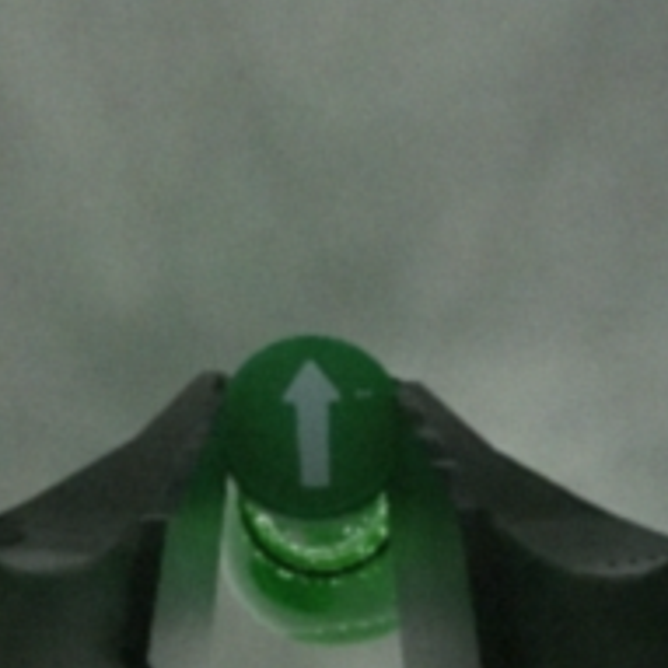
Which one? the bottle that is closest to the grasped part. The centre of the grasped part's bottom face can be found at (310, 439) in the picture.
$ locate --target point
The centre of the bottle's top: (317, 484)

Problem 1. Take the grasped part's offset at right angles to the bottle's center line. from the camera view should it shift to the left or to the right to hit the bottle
to the right
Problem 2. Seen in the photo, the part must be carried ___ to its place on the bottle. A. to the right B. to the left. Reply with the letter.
A
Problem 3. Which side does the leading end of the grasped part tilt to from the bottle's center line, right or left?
Left
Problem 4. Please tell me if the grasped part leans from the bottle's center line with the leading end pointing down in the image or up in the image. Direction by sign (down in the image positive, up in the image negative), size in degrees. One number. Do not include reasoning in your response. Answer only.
-1
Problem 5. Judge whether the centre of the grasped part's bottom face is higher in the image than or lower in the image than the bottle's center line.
Higher
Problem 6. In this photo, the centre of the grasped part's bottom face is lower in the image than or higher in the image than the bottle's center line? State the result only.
Higher
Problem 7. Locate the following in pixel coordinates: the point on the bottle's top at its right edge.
(392, 483)
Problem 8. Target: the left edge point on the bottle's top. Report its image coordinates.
(243, 484)
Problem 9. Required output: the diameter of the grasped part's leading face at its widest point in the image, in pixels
179
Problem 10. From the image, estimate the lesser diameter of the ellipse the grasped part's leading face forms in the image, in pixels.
174
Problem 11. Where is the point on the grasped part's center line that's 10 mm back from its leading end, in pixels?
(312, 427)
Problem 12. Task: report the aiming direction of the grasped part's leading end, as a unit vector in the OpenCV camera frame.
[-0.03, 0.38, 0.92]
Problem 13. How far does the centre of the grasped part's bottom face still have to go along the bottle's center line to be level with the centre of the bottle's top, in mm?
Can't tell exactly from nearly end-on: roughly 0 to 11 mm. A side view would help.
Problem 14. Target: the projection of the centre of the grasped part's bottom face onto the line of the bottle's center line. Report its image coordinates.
(316, 482)
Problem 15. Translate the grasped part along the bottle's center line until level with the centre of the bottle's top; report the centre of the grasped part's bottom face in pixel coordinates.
(311, 442)
